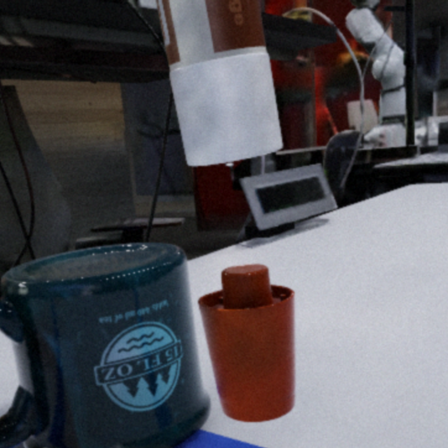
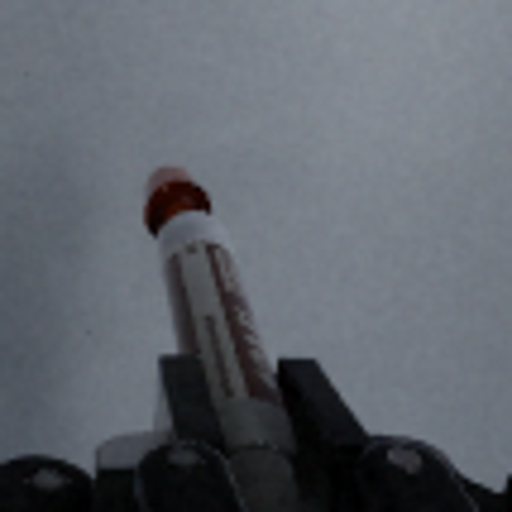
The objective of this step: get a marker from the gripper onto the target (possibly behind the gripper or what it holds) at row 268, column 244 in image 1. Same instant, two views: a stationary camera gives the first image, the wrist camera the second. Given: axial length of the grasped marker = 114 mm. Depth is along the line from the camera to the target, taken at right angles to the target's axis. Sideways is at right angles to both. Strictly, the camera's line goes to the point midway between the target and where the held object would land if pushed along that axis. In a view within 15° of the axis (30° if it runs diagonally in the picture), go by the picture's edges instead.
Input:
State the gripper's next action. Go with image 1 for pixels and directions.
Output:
Swing the marker's tail end 4.3° right and 3.5° farther from the camera, pivoting on its leading end. Then slide it straight on.
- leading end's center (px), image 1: (235, 156)
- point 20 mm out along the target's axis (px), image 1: (233, 162)
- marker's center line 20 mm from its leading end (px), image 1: (214, 41)
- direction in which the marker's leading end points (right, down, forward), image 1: [0.18, 0.95, 0.26]
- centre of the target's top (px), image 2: (180, 218)
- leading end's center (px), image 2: (192, 243)
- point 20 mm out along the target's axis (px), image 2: (190, 243)
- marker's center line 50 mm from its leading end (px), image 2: (219, 347)
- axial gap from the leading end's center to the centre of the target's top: 21.0 mm
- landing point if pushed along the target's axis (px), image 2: (182, 217)
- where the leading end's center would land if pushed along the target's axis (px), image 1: (246, 268)
